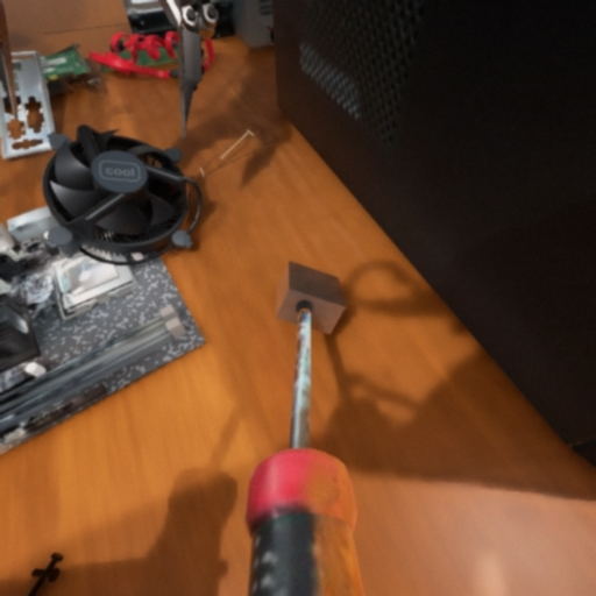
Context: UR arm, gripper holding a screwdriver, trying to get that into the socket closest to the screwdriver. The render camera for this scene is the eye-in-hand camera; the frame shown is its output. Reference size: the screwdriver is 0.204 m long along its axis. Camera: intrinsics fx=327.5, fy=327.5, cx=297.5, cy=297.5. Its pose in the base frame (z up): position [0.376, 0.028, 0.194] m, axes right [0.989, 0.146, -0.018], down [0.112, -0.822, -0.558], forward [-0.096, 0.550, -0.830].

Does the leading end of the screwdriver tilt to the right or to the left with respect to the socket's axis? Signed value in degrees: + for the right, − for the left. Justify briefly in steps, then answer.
Leading end at [304, 312]
50 mm back along its center line: [308, 374]
If it were straight, that would be at [310, 379]
The difference has a component of 1.6 px to the left
At about 2.36 px/mm, that's 1.6 / 2.36 = 0.7 mm
Its tail end leans asin(0.7 / 50) = 1° that way, so its leading end points to the right
So: 1
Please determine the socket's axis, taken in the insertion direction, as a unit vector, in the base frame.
[-0.17, 0.90, -0.39]
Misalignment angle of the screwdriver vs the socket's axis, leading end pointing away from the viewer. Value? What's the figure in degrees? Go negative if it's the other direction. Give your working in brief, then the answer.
Leading end at [304, 312]
50 mm back along its center line: [308, 374]
If it were straight, that would be at [310, 379]
The difference has a component of 5.2 px toward the viewer
At about 1.67 px/mm, that's 5.2 / 1.67 = 3.1 mm
Its tail end leans asin(3.1 / 50) = 4° that way, so its leading end points away from the viewer
So: 4
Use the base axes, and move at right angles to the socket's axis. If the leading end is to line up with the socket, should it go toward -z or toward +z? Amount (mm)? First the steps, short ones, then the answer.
Move to the right ≈ 0.2 mm, along [0.98, 0.20, 0.04]
Move away from the viewer ≈ -0.4 mm, along [0.12, -0.38, -0.92]
z: 0.2 × 0.04 + -0.4 × -0.92 = 0.4 mm
So: +z, 0.4 mm
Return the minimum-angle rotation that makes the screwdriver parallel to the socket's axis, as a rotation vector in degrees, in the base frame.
[3, 1, 1]
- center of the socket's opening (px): [304, 307]
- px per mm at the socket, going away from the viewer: 1.5
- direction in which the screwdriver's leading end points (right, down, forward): [-0.01, -0.49, 0.87]
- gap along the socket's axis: 3.6 mm
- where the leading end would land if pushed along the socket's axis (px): [304, 308]
